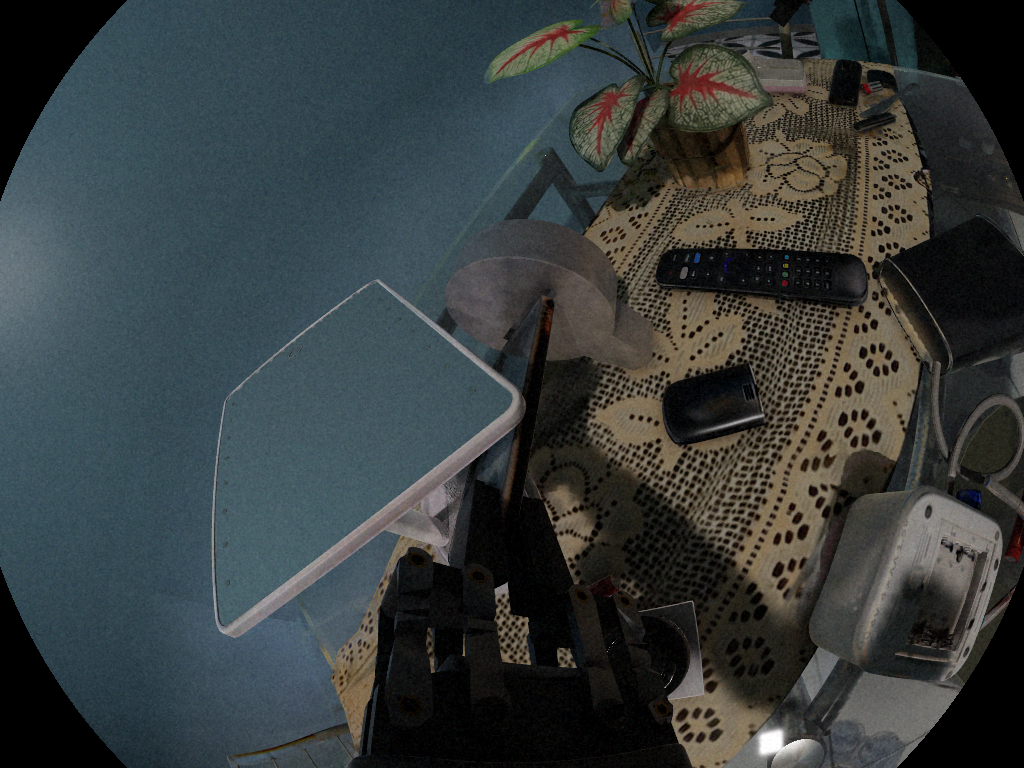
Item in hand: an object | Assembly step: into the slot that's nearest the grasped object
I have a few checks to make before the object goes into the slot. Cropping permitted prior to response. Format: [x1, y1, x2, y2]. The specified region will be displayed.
[350, 200, 700, 550]
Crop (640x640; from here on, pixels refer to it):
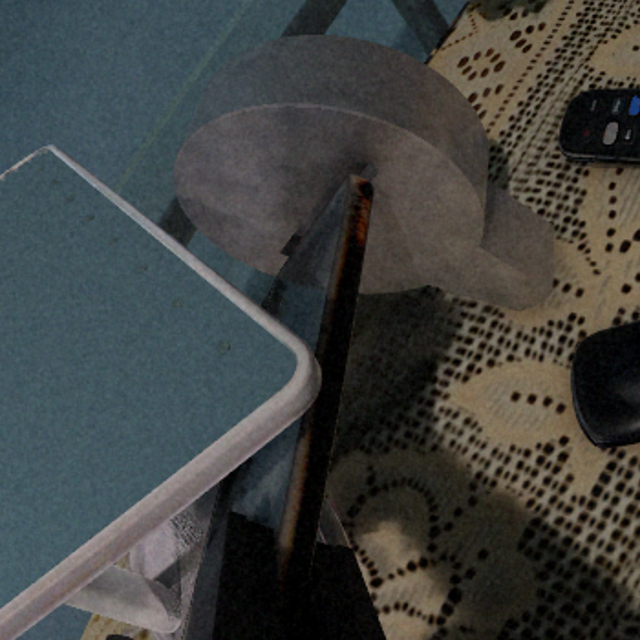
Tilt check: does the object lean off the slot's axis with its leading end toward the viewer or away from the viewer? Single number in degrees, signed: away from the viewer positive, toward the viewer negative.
11
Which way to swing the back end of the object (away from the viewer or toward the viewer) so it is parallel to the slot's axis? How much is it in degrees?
away, 11°
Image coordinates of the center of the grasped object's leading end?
(320, 231)
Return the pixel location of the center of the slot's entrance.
(324, 215)
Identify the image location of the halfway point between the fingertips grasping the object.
(275, 569)
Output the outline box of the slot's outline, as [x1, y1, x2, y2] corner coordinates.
[282, 158, 375, 260]
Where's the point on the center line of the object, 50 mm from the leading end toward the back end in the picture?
(297, 332)
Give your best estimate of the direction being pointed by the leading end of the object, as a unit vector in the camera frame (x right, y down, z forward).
[0.18, -0.81, 0.56]
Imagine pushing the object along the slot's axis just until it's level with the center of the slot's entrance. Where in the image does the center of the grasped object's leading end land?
(323, 215)
